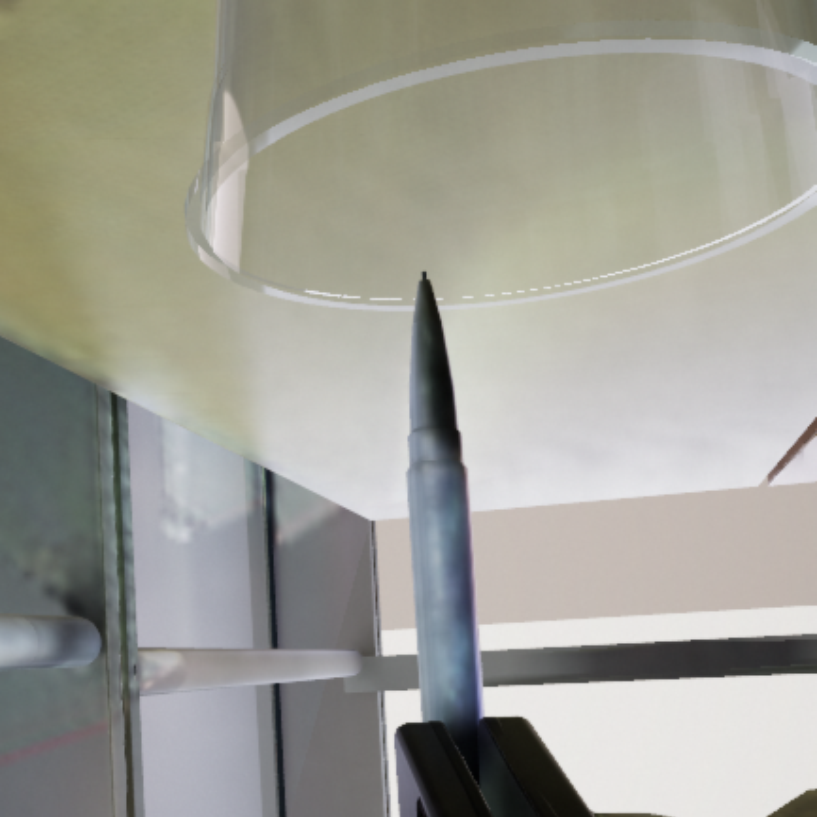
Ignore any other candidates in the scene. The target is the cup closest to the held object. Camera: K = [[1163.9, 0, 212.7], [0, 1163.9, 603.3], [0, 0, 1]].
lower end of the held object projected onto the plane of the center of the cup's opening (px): [422, 244]
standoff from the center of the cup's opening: 4 mm
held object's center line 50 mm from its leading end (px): [444, 602]

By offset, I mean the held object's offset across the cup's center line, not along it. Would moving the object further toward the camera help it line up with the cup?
Yes

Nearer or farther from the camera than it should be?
farther

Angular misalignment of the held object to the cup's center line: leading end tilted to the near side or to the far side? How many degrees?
far side, 3°

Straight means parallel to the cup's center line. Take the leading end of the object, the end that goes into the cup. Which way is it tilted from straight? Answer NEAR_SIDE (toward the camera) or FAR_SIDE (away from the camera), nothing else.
FAR_SIDE
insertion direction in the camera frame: [-0.05, -1.00, 0.05]
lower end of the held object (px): [423, 271]

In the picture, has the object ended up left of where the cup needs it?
Yes

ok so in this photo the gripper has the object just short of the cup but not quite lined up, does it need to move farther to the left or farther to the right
farther to the right
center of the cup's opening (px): [507, 211]

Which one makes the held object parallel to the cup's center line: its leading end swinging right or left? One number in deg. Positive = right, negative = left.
0
